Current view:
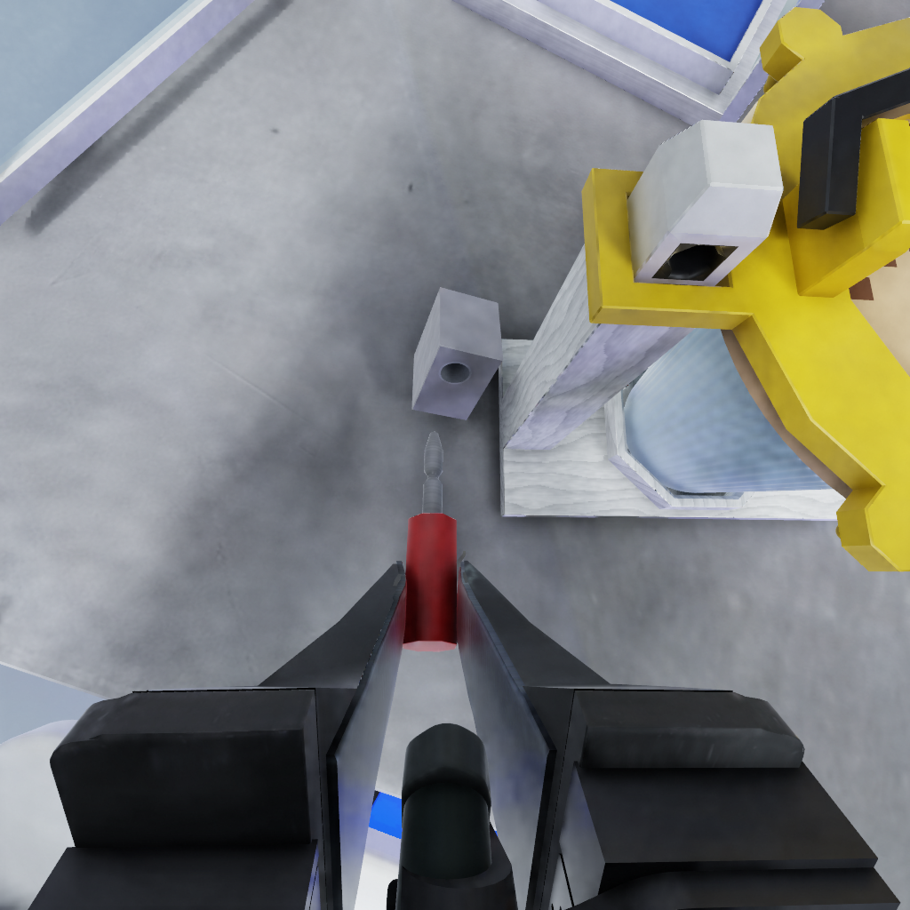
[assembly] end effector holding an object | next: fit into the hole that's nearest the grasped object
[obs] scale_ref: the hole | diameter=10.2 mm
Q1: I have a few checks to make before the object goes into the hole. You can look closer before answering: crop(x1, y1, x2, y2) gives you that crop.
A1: crop(330, 300, 550, 520)
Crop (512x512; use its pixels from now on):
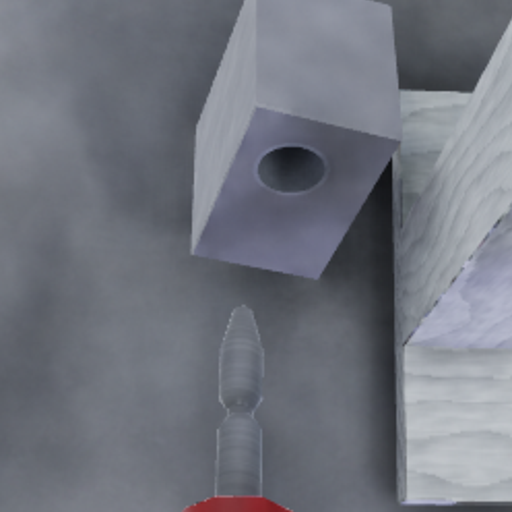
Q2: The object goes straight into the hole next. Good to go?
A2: No. Move the object 7.2 mm right and 4.4 mm toward the camera. Then guide it straight in.
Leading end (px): (242, 310)
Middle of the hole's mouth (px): (291, 170)
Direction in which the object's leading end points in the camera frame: [0.00, -0.85, 0.53]
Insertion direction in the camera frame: [-0.02, -0.84, 0.54]
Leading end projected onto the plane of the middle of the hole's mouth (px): (243, 189)
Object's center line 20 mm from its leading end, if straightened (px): (241, 433)
